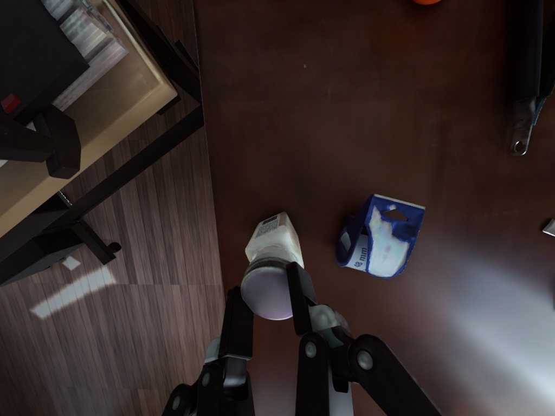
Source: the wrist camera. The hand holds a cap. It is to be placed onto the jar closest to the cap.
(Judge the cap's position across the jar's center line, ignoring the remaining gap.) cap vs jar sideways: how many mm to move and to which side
2 mm, left
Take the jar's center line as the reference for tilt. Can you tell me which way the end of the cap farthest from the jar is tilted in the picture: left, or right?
Left
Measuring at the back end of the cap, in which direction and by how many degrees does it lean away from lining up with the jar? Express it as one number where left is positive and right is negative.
+6°
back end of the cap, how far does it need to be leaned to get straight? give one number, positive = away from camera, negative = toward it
-7°
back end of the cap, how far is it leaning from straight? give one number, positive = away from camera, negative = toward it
+7°
